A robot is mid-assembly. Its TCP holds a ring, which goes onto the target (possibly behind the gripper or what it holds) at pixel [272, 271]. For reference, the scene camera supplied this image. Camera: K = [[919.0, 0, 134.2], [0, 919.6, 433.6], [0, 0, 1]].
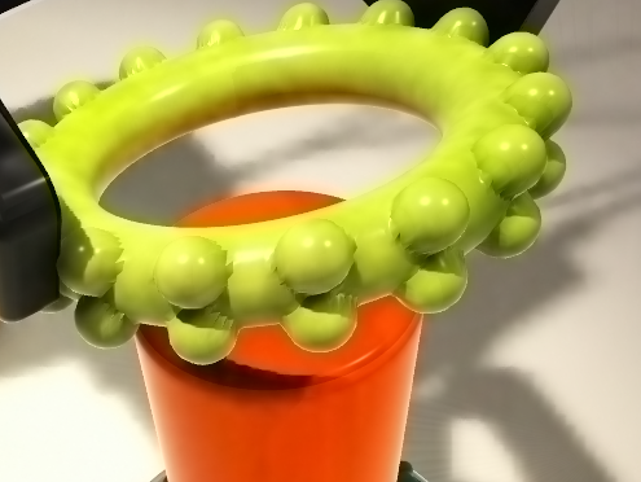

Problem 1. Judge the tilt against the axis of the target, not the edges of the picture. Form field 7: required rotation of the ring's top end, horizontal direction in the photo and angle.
Right, 5.2°
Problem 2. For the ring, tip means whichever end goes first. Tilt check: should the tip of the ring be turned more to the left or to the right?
left
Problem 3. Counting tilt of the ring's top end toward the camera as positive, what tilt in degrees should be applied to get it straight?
10.5°
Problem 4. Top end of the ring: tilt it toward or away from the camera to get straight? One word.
toward
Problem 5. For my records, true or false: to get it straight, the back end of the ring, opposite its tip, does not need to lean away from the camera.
True
